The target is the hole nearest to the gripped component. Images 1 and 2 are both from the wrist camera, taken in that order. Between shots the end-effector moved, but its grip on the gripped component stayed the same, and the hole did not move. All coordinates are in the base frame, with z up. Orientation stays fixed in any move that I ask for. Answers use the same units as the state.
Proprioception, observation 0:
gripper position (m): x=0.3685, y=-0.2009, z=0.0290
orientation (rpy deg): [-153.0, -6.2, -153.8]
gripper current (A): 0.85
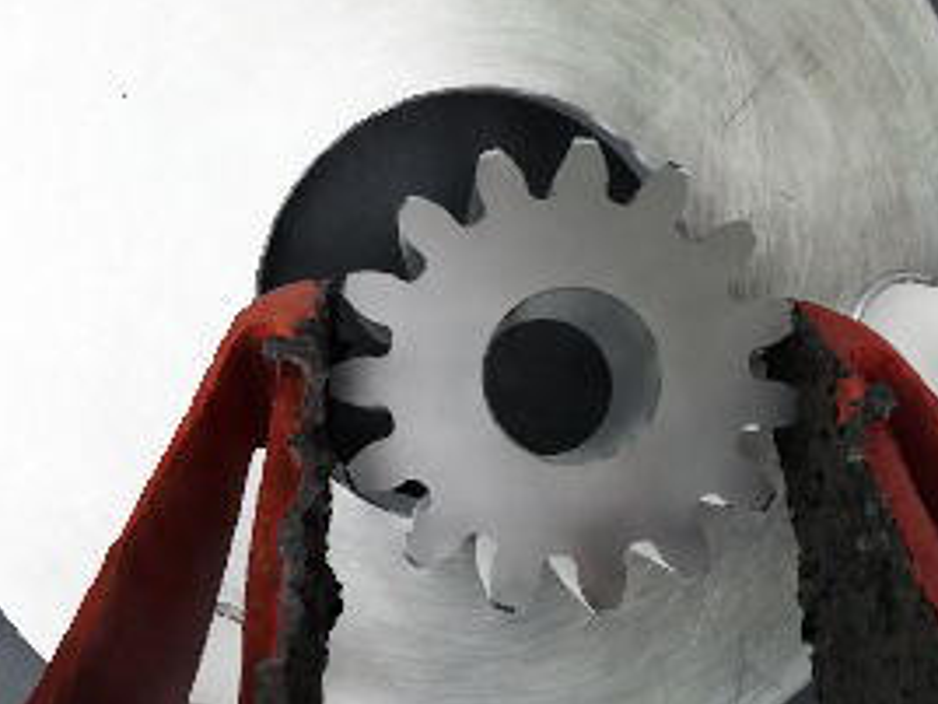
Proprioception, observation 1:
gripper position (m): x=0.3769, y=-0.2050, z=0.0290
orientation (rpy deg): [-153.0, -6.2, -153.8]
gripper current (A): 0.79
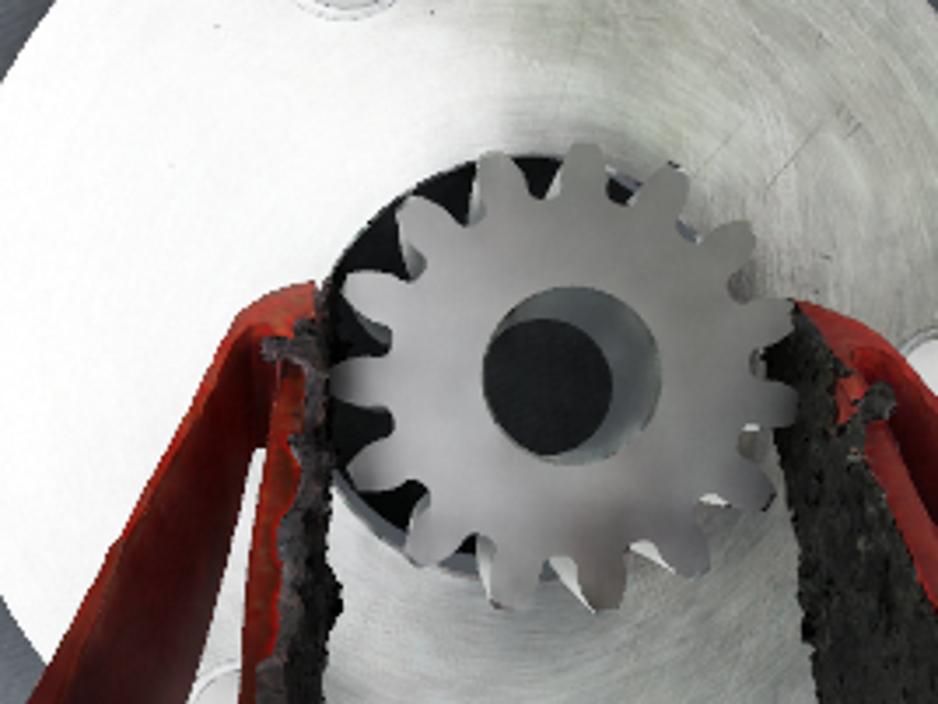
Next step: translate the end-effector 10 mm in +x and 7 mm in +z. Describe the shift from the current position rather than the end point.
x=0.0100, y=0.0000, z=0.0070

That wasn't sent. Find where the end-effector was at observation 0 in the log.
x=0.3685, y=-0.2009, z=0.0290
